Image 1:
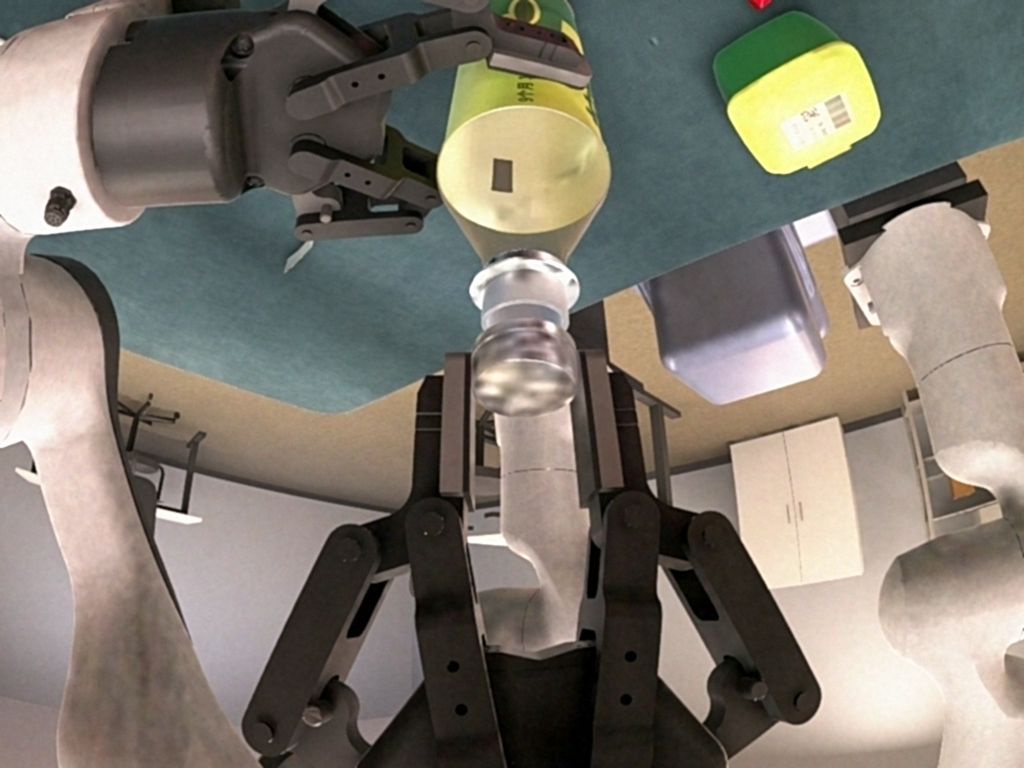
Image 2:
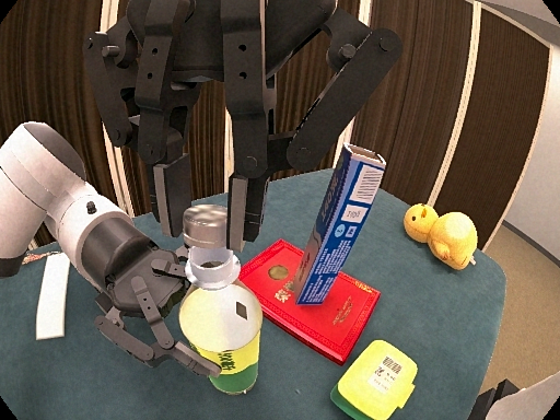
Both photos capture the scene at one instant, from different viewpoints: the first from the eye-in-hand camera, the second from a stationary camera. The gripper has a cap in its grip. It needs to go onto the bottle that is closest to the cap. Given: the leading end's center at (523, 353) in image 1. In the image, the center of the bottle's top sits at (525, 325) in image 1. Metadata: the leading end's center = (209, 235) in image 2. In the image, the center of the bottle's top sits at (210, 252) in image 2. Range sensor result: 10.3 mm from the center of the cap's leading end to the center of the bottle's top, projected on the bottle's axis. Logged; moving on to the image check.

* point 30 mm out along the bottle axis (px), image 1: (526, 426)
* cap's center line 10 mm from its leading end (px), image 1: (525, 384)
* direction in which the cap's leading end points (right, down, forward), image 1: [-0.03, -0.81, 0.59]
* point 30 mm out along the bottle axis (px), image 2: (205, 205)
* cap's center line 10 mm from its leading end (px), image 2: (209, 217)
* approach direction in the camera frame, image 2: [-0.10, 0.84, 0.54]
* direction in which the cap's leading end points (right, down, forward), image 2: [-0.15, 0.93, 0.34]
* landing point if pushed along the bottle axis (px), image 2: (210, 249)
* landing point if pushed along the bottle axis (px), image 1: (523, 320)

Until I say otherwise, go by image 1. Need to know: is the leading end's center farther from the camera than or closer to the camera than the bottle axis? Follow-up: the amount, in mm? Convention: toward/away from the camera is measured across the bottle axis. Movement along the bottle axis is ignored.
closer, 2.5 mm

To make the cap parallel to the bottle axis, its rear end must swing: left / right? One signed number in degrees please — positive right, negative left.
-2

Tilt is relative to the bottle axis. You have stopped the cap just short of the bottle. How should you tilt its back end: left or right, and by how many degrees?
Left, 2°

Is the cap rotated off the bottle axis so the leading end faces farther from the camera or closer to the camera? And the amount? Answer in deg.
farther, 12°

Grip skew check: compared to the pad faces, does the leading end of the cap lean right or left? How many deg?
0°

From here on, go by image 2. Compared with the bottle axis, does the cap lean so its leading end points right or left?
left
